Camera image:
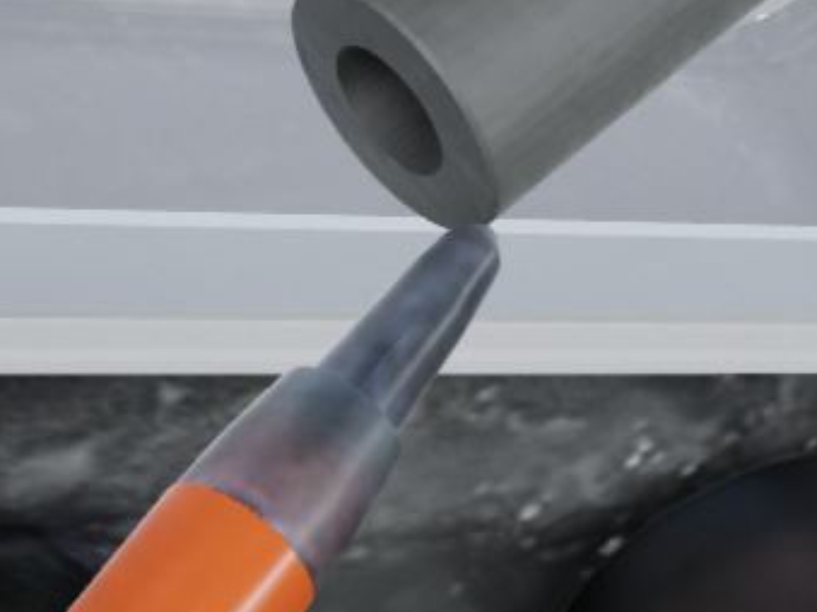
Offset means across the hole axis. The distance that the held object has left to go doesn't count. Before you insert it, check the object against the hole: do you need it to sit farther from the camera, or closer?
Farther

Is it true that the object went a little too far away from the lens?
No

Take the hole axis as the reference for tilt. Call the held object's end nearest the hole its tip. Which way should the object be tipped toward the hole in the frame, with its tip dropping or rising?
dropping

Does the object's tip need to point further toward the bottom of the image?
Yes

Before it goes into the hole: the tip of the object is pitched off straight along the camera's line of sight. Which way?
Away from the lens

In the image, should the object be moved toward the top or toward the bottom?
Top
